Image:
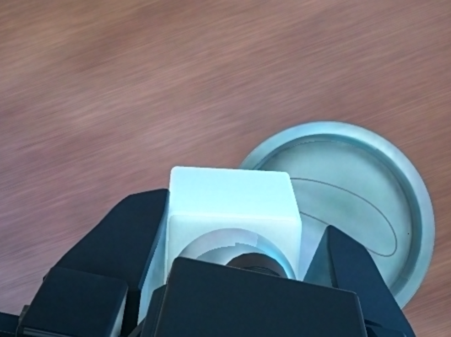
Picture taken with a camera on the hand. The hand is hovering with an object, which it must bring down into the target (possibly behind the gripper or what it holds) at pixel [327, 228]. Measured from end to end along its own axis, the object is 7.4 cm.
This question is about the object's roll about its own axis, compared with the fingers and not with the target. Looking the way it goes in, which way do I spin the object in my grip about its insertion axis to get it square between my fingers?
Clockwise
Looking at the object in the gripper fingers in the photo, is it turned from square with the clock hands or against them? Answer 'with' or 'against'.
against
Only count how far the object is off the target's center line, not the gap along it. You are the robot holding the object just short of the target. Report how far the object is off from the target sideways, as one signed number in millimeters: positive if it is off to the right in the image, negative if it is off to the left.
-31.0 mm
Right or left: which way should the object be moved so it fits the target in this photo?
right
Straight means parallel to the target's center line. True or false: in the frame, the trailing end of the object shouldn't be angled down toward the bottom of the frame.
True
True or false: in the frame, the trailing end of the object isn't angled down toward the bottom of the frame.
False
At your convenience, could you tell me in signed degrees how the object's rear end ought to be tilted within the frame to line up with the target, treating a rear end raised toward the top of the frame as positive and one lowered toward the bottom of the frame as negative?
+10°
